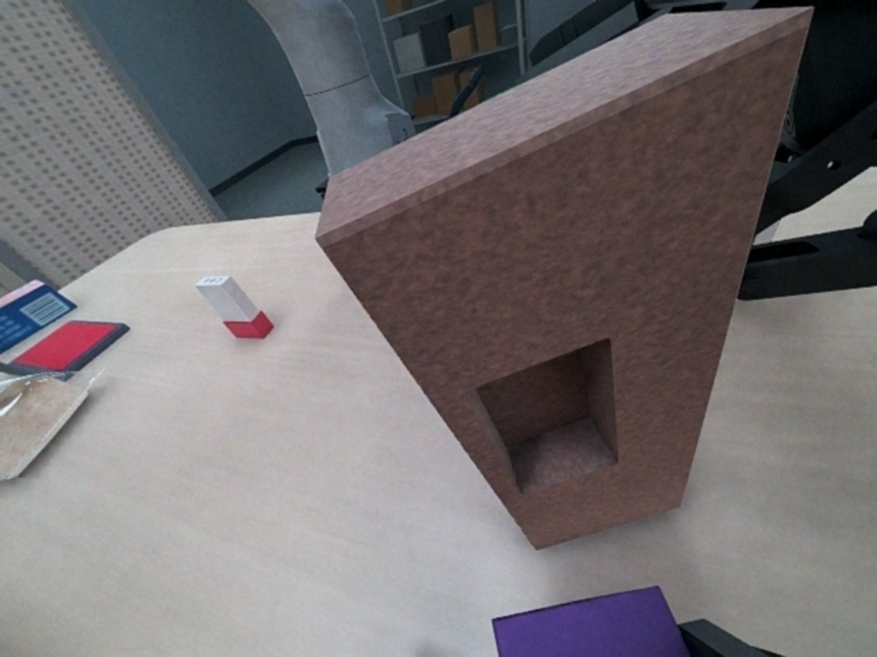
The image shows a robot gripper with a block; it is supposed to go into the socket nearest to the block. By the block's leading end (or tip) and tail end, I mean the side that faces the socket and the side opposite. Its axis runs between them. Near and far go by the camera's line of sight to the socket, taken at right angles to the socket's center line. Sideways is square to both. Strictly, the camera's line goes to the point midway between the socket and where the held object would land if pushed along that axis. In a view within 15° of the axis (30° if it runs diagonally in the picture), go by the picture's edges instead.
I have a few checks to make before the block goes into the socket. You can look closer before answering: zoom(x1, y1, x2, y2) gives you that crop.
zoom(210, 177, 690, 657)
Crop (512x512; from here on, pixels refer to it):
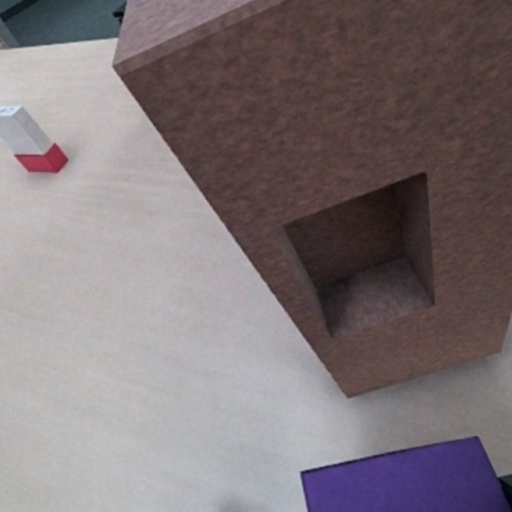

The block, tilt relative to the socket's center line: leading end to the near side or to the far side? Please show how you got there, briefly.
If it were straight, the block would be seen about 82° from end-on
It's seen about 90° from end-on
Its tail end leans 90 - 82 = 8° to the far side, so its leading end points to the near side
Final answer: near side

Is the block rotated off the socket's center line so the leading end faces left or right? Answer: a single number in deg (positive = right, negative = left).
3

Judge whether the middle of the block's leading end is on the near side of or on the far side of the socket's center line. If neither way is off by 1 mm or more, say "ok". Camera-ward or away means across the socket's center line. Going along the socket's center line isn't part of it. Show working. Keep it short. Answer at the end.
Leading end at (365, 458), socket at (368, 275)
Gap along the axis ≈ 31.4 mm
Pushed straight in, it lands at (323, 328)
Its miss has a component of 36.3 px to the far side
Scale that way ≈ 1.65 px/mm
Offset = 36.3 / 1.65 = 22.0 mm
Final answer: far side

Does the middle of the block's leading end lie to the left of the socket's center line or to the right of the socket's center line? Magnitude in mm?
16.7 mm left

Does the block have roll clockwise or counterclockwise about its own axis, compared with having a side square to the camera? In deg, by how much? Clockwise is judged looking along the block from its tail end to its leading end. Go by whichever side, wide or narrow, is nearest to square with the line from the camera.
8° clockwise

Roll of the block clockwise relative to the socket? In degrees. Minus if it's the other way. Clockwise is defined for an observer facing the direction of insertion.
13
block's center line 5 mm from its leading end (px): (373, 485)
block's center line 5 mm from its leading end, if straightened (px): (374, 485)
